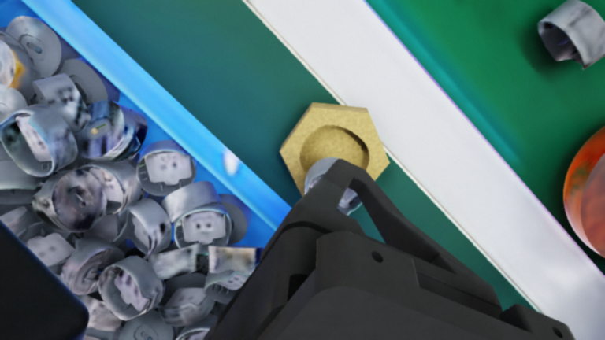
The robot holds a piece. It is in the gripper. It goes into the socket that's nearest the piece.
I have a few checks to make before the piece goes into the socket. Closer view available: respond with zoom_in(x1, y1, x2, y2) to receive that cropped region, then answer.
zoom_in(230, 70, 410, 250)
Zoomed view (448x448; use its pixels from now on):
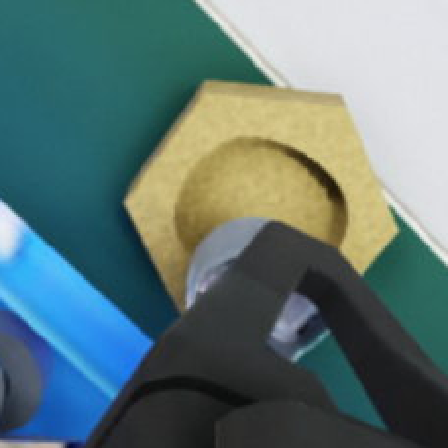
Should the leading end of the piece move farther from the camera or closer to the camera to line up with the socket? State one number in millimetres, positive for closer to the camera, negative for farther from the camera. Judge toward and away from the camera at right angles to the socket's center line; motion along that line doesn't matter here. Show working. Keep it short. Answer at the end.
Leading end at (261, 278), socket at (260, 218)
Gap along the axis ≈ 8.0 mm
Pushed straight in, it lands at (261, 262)
Its miss has a component of 44.4 px farther from the camera
Scale that way ≈ 4.81 px/mm
Offset = 44.4 / 4.81 = 9.2 mm
=> +9.2
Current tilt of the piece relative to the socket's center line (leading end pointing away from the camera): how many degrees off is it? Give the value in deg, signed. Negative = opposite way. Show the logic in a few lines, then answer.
Leading end at (261, 278)
10 mm back along its center line: (264, 309)
If it were straight, that would be at (262, 299)
The difference has a component of 10.4 px farther from the camera
At about 5.09 px/mm, that's 10.4 / 5.09 = 2.0 mm
Its rear end leans asin(2.0 / 10) = 12° that way, so its leading end points closer to the camera
=> -12
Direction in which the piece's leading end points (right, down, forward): [0.03, -0.53, 0.85]
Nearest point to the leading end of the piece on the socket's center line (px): (261, 232)
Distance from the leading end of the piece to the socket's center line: 9.2 mm
